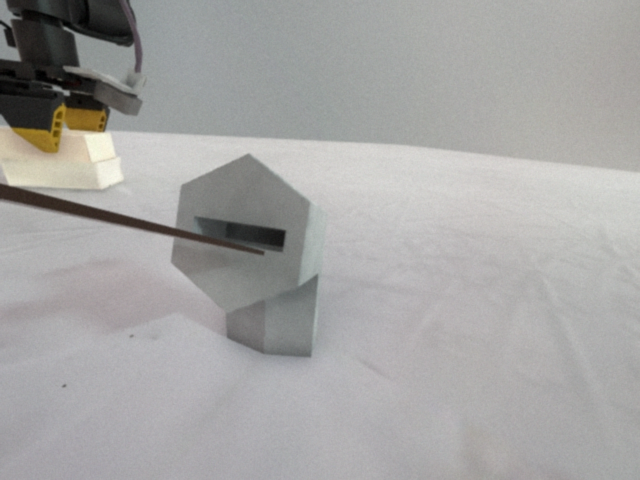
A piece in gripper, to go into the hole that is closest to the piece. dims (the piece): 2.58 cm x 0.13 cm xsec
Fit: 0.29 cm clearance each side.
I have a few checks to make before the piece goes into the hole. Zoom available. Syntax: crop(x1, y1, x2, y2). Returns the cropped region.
crop(30, 140, 300, 410)
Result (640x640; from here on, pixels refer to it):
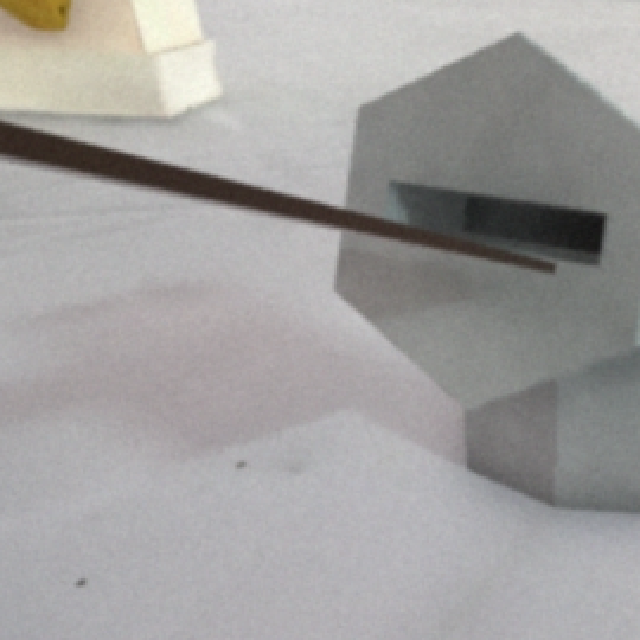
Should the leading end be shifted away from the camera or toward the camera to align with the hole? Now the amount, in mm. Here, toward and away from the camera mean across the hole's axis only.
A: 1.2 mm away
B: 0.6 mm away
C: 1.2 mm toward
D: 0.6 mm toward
C
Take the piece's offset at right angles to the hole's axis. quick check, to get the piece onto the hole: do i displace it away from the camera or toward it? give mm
toward the camera, 1.2 mm
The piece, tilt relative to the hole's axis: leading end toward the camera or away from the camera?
Toward
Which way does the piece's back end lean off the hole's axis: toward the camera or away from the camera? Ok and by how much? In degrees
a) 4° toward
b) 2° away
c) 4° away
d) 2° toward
b
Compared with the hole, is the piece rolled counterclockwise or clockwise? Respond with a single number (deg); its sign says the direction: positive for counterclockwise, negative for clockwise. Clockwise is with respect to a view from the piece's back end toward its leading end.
-1
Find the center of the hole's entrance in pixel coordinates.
(491, 222)
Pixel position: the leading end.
(471, 252)
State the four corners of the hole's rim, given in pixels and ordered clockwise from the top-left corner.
(389, 180), (606, 213), (598, 266), (382, 230)
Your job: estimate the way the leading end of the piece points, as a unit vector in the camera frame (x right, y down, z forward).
[0.20, 0.14, 0.97]
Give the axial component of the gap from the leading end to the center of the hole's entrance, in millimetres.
3.1 mm
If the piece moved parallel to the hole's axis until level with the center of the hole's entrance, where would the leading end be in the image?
(482, 252)
